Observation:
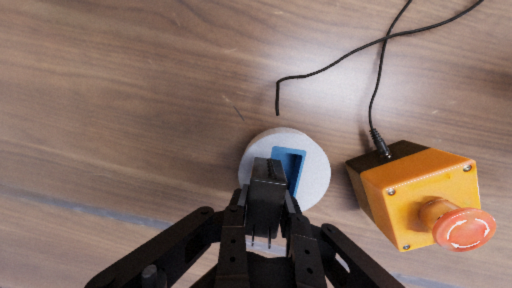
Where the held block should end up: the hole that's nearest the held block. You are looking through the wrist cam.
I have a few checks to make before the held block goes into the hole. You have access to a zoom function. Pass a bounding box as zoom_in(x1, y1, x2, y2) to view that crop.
zoom_in(190, 110, 340, 260)
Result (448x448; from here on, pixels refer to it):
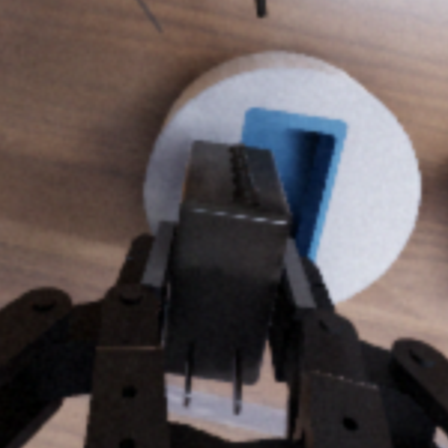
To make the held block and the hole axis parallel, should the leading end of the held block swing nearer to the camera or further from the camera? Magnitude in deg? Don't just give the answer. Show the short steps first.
Leading end at [221, 213]
50 mm back along its center line: [221, 314]
If it were straight, that would be at [220, 312]
The difference has a component of 2.0 px further from the camera
At about 3.22 px/mm, that's 2.0 / 3.22 = 0.6 mm
Its tail end leans asin(0.6 / 50) = 1° that way, so its leading end points nearer to the camera
Answer: Further, 1 degree
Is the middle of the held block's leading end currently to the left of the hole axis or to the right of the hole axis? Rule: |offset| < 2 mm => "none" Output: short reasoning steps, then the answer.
Leading end at [221, 213], hole at [279, 201]
Gap along the axis ≈ 4.5 mm
Pushed straight in, it lands at [221, 207]
Its miss has a component of 58.0 px to the left
Scale that way ≈ 2.69 px/mm
Offset = 58.0 / 2.69 = 21.6 mm
Answer: Left
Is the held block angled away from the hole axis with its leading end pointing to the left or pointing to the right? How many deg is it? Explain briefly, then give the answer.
Leading end at [221, 213]
50 mm back along its center line: [221, 314]
If it were straight, that would be at [220, 312]
The difference has a component of 1.5 px to the right
At about 3.84 px/mm, that's 1.5 / 3.84 = 0.4 mm
Its tail end leans asin(0.4 / 50) = 0° that way
Answer: 0 degrees
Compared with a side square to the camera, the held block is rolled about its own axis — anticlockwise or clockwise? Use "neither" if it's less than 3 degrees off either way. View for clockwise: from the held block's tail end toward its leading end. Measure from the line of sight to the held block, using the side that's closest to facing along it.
Clockwise
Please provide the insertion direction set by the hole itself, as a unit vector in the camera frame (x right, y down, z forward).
[0.06, -0.28, 0.96]
